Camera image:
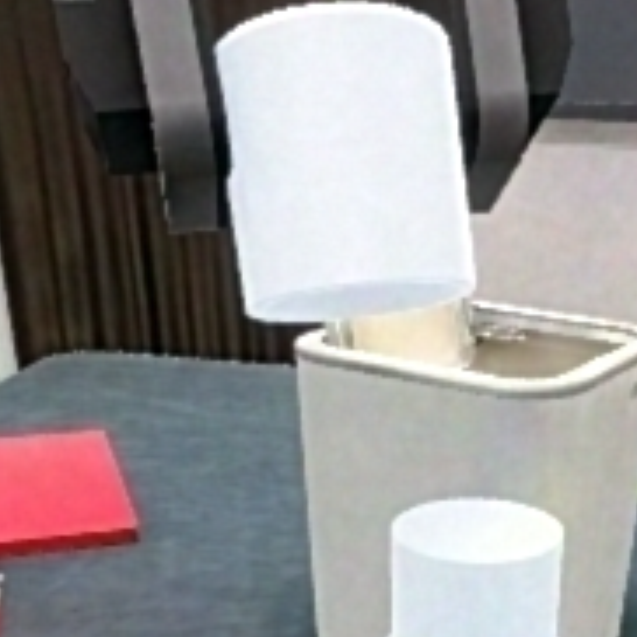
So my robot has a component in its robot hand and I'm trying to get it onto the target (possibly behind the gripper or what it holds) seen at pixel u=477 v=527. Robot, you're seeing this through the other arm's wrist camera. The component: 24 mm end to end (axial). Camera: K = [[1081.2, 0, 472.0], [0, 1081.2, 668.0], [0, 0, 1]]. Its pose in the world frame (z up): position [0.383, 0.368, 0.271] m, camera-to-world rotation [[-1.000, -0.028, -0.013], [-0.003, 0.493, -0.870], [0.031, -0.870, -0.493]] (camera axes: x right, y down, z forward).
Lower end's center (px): [362, 302]
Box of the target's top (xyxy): [390, 496, 563, 562]
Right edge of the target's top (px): [563, 528]
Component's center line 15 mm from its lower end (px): [342, 147]
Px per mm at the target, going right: 8.5
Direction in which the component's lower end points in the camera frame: [0.12, 0.97, 0.19]
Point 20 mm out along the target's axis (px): [483, 354]
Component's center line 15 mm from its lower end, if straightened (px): [359, 140]
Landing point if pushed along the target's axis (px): [366, 535]

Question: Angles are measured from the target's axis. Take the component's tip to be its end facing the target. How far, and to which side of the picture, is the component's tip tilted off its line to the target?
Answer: 8° to the right

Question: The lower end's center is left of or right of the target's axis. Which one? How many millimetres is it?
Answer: 12.8 mm left

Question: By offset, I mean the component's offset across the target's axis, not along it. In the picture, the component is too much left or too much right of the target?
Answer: Too much left

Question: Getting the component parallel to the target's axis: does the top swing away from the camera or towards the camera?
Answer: Towards

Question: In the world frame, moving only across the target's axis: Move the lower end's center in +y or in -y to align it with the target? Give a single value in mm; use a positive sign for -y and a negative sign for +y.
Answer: +3.5

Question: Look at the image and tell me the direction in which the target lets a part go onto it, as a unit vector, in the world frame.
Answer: [0.00, 0.00, -1.00]

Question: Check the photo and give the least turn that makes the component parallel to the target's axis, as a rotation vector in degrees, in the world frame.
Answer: [-18, -9, 0]

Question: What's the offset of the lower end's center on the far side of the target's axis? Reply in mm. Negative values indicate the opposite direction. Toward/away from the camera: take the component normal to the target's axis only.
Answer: -3.0

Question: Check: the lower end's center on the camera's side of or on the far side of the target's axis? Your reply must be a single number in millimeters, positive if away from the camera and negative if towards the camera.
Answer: -3.0
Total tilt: 20°
